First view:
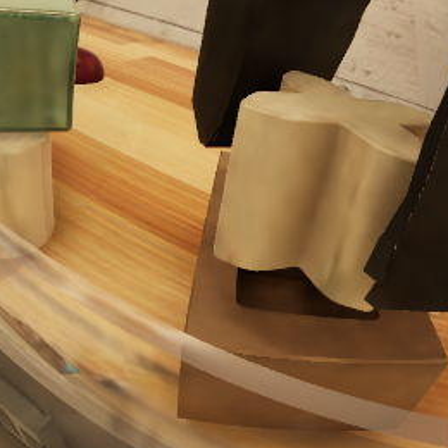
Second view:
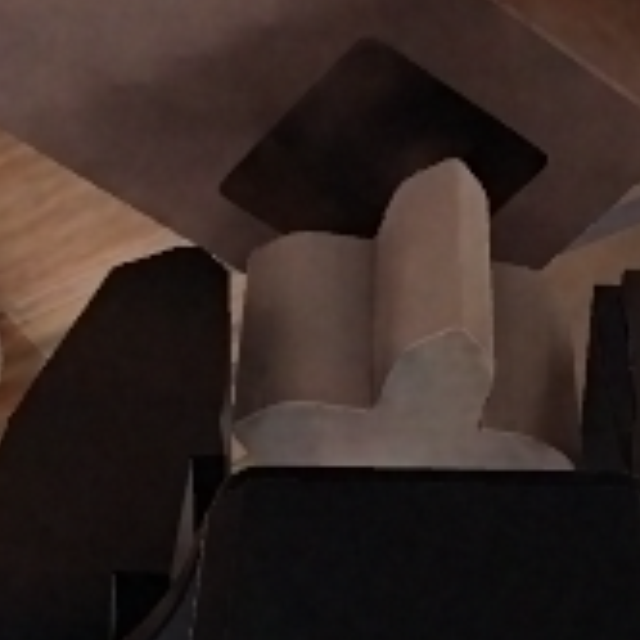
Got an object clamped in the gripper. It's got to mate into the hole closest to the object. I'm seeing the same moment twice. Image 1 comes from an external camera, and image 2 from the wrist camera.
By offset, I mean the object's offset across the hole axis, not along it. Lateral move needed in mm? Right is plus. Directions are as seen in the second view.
-3 mm
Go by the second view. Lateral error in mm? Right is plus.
3 mm
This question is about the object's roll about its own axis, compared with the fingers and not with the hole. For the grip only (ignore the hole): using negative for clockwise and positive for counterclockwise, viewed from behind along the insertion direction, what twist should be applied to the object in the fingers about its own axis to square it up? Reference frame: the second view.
-33°
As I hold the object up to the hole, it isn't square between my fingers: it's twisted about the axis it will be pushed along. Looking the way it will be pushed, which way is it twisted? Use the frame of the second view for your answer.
Counterclockwise
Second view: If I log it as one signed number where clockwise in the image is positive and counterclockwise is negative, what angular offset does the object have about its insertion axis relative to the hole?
20°
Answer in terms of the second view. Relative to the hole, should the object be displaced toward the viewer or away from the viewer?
Toward the viewer
